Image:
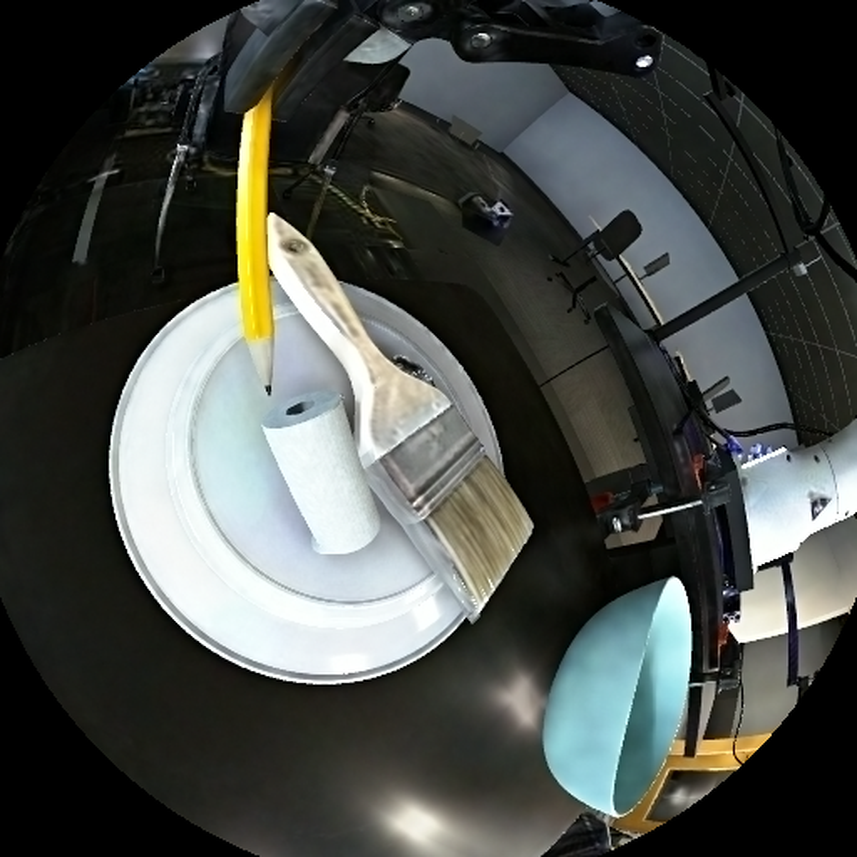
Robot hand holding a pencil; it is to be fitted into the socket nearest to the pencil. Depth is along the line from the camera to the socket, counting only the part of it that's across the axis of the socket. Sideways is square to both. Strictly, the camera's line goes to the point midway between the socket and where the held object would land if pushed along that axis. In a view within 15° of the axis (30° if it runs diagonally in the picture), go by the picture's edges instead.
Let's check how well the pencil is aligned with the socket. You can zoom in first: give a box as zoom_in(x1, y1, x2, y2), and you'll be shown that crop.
zoom_in(170, 280, 370, 480)
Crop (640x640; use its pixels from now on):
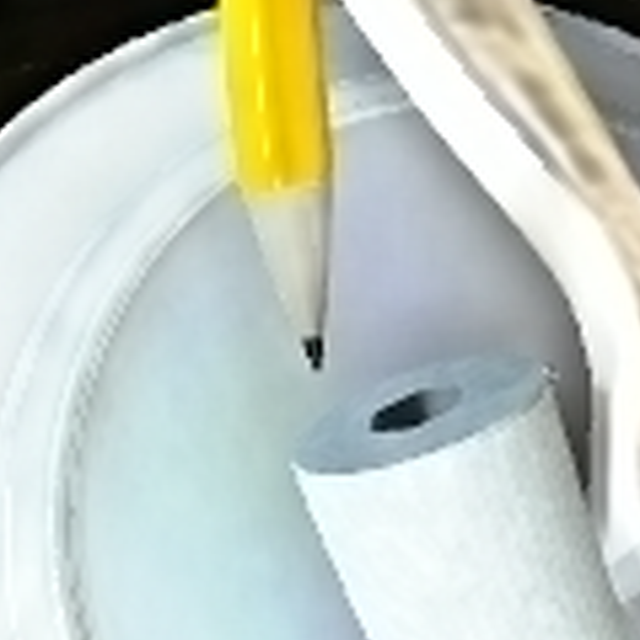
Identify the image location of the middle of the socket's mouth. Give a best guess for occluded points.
(416, 408)
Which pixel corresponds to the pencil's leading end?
(318, 370)
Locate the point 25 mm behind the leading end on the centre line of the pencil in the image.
(272, 32)
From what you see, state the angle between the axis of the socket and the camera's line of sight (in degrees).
71.8 degrees
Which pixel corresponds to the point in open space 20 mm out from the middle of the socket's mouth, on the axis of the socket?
(340, 164)
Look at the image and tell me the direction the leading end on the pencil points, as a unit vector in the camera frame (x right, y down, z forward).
[0.07, 0.94, 0.34]
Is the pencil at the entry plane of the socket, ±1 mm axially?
no
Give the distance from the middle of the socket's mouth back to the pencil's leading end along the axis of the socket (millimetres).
6.3 mm
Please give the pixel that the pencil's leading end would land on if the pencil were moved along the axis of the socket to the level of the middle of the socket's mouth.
(345, 445)
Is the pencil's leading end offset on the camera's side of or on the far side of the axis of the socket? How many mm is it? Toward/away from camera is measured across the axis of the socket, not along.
camera's side, 2.2 mm
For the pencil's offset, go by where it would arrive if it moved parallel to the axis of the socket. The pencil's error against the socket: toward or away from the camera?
Toward
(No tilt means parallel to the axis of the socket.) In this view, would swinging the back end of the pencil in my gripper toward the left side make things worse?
No
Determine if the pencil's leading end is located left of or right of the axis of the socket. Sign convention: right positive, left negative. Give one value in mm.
-6.2
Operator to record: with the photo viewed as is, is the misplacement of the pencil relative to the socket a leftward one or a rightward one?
Leftward
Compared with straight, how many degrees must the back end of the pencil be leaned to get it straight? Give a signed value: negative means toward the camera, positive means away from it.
-4.7°
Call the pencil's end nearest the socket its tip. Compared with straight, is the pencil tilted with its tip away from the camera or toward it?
It's tilted with its tip toward the camera.
